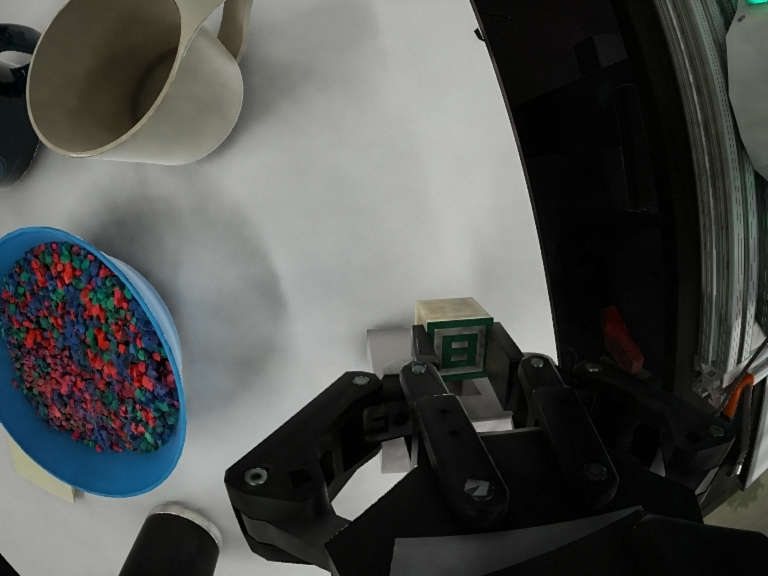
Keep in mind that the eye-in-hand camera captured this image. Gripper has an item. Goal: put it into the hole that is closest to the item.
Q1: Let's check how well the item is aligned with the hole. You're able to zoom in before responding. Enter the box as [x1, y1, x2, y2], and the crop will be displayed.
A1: [390, 280, 530, 420]
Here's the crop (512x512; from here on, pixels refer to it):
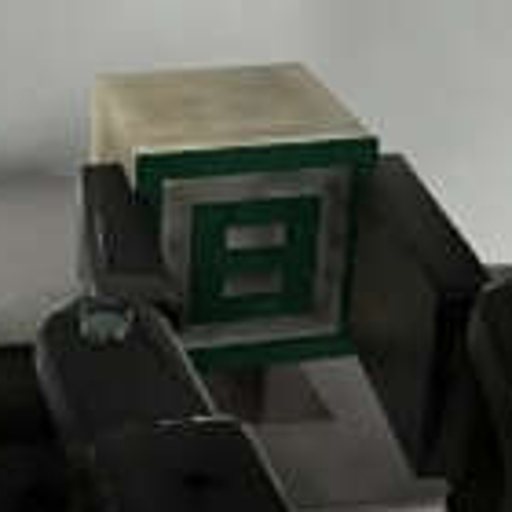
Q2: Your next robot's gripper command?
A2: Tilt the item's tail end 4° away from the camera, pivoting on its leading end. Shift the item 2.9 mm left. Then slide it straight in.
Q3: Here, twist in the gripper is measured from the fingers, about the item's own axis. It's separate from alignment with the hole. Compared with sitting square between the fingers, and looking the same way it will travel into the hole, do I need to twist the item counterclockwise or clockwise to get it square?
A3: clockwise
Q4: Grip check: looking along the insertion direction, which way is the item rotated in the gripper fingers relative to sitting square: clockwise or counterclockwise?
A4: Counterclockwise
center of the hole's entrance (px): (191, 372)
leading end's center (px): (218, 313)
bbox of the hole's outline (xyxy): [60, 318, 335, 436]
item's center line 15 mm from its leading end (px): (223, 204)
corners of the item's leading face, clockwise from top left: (89, 272), (290, 255), (360, 356), (132, 380)
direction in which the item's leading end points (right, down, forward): [0.02, 0.95, 0.30]
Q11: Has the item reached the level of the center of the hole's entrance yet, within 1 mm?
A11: no
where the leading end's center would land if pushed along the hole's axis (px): (213, 372)
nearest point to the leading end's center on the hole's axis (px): (195, 312)
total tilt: 4°
